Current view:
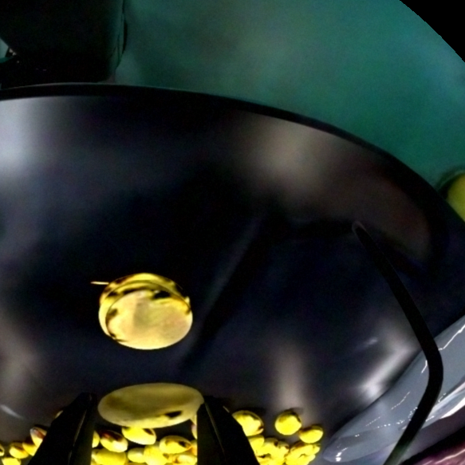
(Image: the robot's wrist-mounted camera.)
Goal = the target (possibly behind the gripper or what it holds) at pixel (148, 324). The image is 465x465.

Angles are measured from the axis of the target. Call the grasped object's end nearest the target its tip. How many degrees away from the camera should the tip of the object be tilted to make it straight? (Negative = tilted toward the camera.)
4°
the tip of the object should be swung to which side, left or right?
right
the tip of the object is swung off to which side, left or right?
left
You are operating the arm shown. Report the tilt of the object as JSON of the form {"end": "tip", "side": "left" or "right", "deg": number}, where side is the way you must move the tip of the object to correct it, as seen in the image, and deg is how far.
{"end": "tip", "side": "right", "deg": 3}
